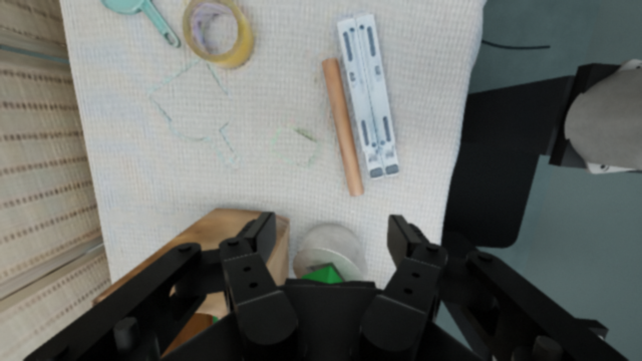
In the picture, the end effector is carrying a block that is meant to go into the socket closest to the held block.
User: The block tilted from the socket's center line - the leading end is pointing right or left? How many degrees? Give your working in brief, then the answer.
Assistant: Leading end at (325, 282)
10 mm back along its center line: (324, 287)
If it were straight, that would be at (323, 287)
The difference has a component of 1.0 px right
At about 0.58 px/mm, that's 1.0 / 0.58 = 1.7 mm
Its rear end leans asin(1.7 / 10) = 10° that way, so its leading end points left
=> 10 deg left
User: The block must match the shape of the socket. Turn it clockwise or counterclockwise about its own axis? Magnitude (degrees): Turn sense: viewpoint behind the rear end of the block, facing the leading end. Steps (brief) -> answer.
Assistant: Across its leading end, its midline runs from (311, 287) to (339, 277)
Matched to the socket, that would run from (311, 287) to (340, 277)
So it's rolled about 2° counterclockwise
=> 2 deg clockwise
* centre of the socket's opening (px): (327, 277)
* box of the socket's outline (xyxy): [305, 261, 349, 290]
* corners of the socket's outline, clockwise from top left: (305, 267), (332, 261), (349, 287), (322, 290)
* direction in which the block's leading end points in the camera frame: [0.16, -0.46, 0.87]
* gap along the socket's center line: 14.6 mm
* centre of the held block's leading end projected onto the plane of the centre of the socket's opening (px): (327, 276)
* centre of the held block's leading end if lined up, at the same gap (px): (324, 283)
